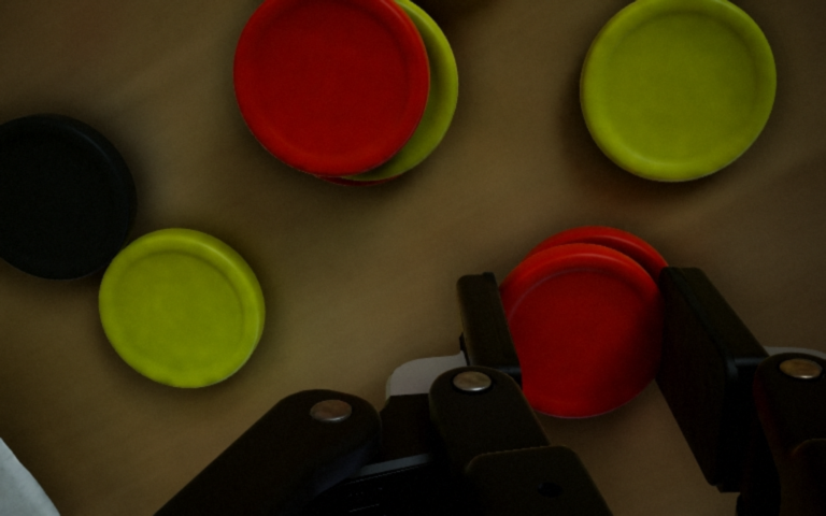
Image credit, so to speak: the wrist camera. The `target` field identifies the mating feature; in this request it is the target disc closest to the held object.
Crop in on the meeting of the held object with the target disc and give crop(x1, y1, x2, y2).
crop(370, 156, 730, 516)
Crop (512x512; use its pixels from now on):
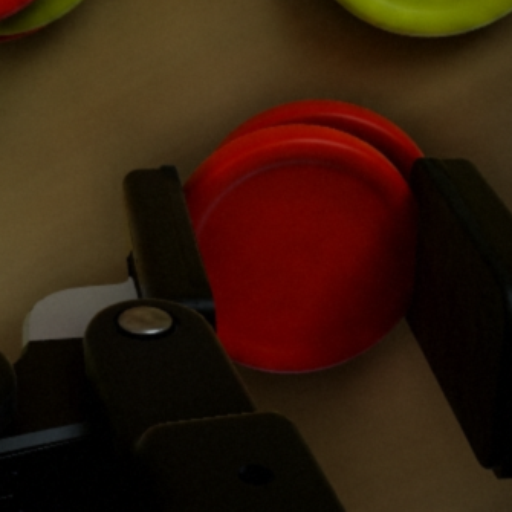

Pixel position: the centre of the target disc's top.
x=317, y=229

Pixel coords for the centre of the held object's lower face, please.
x=289, y=242

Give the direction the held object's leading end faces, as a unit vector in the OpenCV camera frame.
[-0.01, -0.34, 0.94]

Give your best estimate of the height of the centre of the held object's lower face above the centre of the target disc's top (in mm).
4.2

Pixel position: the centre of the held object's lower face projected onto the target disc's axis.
x=319, y=242

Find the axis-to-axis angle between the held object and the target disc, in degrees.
7
